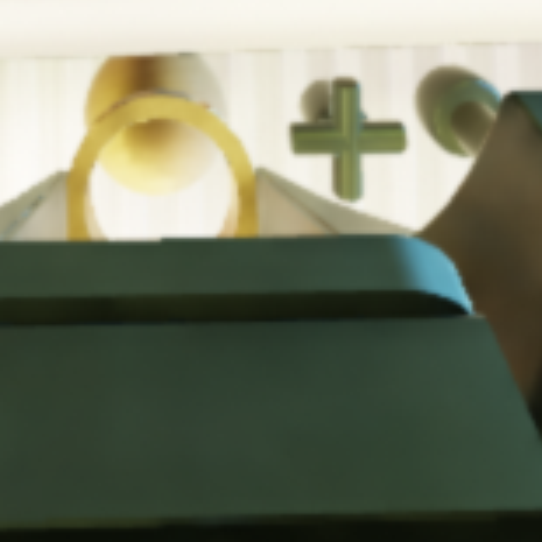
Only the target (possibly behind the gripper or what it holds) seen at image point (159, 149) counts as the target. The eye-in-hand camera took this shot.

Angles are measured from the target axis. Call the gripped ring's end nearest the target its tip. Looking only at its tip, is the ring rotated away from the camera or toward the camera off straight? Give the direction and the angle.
Away from the camera, 18°
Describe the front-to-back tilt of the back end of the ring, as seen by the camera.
Leaning toward the camera
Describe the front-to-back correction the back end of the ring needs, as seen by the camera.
Leaning away from the camera
